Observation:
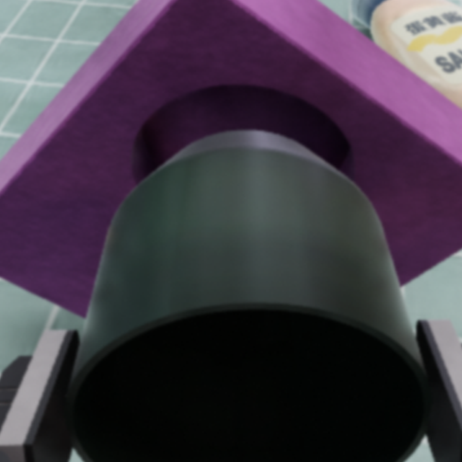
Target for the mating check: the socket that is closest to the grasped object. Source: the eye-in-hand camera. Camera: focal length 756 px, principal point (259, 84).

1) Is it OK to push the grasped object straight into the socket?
No. Tilt the grasped object's tail end 4° left and 4° away from the camera, pivoting on its leading end. Shift the grasped object 1.2 mm left and 7.2 mm away from the camera. Then guide it straight in.

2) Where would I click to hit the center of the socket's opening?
(242, 172)

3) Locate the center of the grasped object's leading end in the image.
(244, 198)

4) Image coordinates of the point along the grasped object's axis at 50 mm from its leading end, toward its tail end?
(247, 348)

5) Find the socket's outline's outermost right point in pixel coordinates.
(353, 182)

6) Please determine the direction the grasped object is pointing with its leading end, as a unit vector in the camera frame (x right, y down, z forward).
[-0.03, -0.56, 0.83]

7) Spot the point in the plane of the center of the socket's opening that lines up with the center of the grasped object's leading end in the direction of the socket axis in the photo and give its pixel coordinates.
(248, 155)
